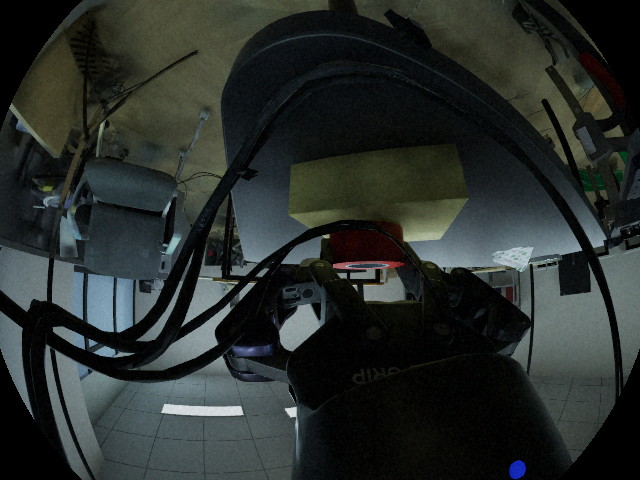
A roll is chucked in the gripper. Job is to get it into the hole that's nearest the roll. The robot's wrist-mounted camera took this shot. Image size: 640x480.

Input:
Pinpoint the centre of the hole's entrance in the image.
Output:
[364, 228]

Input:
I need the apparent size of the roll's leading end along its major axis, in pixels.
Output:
73 px

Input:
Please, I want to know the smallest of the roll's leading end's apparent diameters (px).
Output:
19 px

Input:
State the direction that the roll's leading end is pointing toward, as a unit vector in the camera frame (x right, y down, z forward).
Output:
[0.01, -0.98, 0.21]

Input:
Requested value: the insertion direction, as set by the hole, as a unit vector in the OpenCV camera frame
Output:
[0.01, -0.98, 0.21]

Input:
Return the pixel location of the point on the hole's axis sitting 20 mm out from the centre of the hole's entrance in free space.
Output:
[365, 256]

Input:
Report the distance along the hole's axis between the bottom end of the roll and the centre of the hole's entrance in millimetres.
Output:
2.7 mm

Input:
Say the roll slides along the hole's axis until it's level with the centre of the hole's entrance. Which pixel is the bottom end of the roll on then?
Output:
[366, 227]

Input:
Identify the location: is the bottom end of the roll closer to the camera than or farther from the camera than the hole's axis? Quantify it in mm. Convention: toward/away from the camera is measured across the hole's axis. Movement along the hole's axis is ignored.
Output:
Can't tell exactly from this view: somewhere between 5.0 mm closer and 7.0 mm farther. A closer look or another angle would help.

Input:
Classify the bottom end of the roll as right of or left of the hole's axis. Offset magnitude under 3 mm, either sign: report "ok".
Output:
ok

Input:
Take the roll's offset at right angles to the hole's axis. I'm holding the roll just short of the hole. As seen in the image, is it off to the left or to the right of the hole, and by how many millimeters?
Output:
To the right, 1.2 mm

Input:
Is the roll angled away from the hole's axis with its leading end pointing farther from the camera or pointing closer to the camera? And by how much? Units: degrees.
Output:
farther, 1°
